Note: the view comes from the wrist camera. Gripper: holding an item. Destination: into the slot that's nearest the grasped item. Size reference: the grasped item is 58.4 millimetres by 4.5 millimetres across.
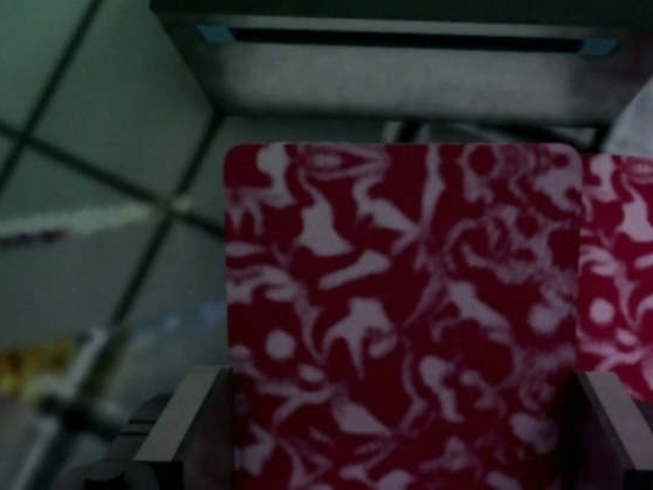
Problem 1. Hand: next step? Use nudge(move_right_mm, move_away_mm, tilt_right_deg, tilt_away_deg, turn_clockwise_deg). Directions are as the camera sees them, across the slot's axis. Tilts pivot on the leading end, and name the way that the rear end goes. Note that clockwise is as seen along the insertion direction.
nudge(-0.2, 2.1, -2, -20, 0)

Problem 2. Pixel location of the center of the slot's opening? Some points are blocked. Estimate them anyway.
[405, 40]

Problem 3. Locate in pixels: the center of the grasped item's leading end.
[403, 141]

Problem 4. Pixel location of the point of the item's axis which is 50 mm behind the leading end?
[400, 433]

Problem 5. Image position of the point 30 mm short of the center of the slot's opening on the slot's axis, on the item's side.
[399, 213]

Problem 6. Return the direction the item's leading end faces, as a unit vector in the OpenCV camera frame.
[0.00, -0.99, -0.15]

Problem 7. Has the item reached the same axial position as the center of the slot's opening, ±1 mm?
No

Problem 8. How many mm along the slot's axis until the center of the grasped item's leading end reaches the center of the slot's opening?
18.5 mm
